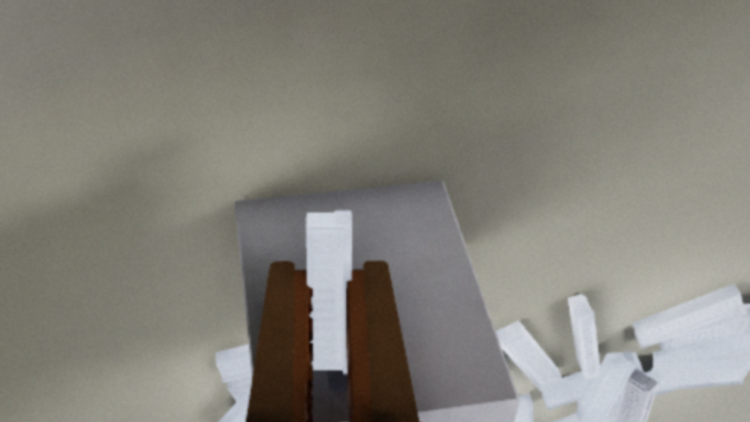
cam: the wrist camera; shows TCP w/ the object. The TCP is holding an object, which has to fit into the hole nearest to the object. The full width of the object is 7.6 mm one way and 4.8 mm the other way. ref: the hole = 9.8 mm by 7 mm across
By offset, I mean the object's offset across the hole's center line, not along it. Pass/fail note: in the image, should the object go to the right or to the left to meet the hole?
To the right
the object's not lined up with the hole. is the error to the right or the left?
to the left
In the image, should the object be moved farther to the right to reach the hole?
Yes
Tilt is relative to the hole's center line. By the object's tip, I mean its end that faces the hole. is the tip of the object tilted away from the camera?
no
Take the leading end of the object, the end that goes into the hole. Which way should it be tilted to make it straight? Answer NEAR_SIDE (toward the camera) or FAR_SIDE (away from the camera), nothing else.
FAR_SIDE
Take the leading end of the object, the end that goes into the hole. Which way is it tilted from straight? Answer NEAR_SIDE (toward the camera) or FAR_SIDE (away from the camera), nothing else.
NEAR_SIDE
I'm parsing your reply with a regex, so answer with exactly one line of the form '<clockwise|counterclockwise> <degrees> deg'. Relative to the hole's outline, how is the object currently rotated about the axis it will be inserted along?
clockwise 9 deg
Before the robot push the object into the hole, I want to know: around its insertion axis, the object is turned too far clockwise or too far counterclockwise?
Too far clockwise
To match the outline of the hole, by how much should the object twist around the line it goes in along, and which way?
Anticlockwise, 9°.
